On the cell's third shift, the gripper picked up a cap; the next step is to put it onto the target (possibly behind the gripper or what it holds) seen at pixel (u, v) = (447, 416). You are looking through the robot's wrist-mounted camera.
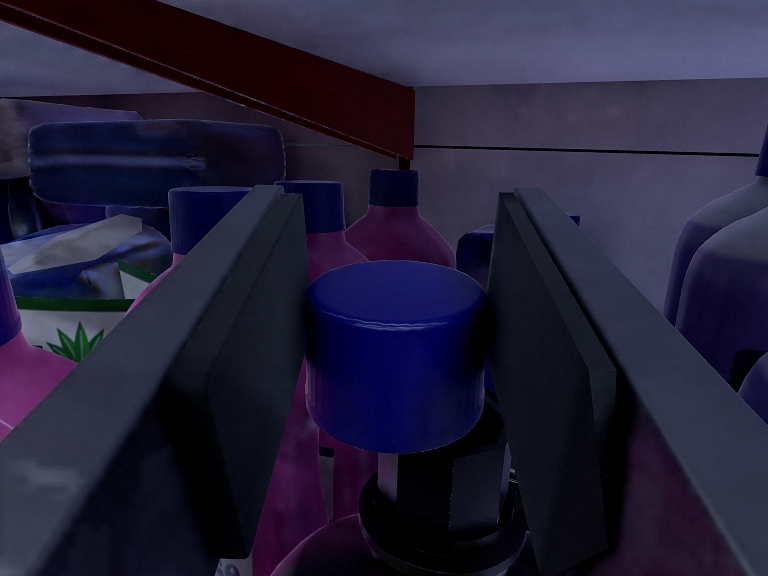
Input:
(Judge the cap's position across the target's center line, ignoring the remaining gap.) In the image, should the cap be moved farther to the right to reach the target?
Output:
Yes
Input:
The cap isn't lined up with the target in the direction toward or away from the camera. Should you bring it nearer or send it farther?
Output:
Farther
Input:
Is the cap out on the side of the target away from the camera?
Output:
No
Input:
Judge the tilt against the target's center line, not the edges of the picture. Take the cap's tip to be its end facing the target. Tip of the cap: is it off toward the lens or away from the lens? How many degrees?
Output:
Away from the lens, 6°
